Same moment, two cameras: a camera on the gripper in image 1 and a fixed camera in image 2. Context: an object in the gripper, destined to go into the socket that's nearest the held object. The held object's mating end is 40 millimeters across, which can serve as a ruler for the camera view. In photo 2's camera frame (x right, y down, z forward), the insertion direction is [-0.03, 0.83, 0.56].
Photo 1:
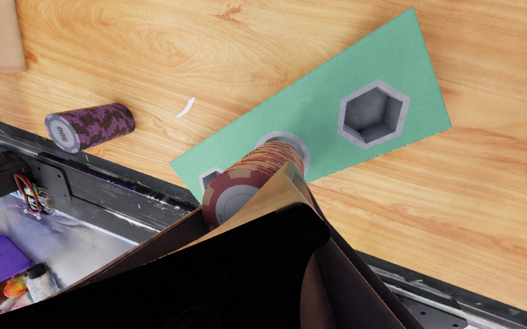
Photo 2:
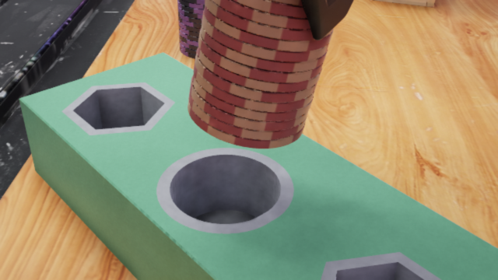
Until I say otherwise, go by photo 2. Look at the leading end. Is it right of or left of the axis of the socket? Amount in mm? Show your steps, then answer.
Leading end at (246, 115), socket at (225, 186)
Gap along the axis ≈ 30.9 mm
Pushed straight in, it lands at (244, 187)
Its miss has a component of 18.5 px right
Scale that way ≈ 2.74 px/mm
Offset = 18.5 / 2.74 = 6.8 mm
=> 6.8 mm right
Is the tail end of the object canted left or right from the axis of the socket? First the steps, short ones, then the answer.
Leading end at (246, 115)
30 mm back along its center line: (265, 32)
If it were straight, that would be at (248, 31)
The difference has a component of 17.0 px right
At about 3.26 px/mm, that's 17.0 / 3.26 = 5.2 mm
Its tail end leans asin(5.2 / 30) = 10° that way, so its leading end points left
=> right
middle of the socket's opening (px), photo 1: (281, 159)
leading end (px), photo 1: (276, 168)
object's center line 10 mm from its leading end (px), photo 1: (273, 172)
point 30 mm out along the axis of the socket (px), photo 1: (274, 175)
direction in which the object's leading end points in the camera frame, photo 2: [-0.20, 0.83, 0.53]
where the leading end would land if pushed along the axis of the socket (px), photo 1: (283, 152)
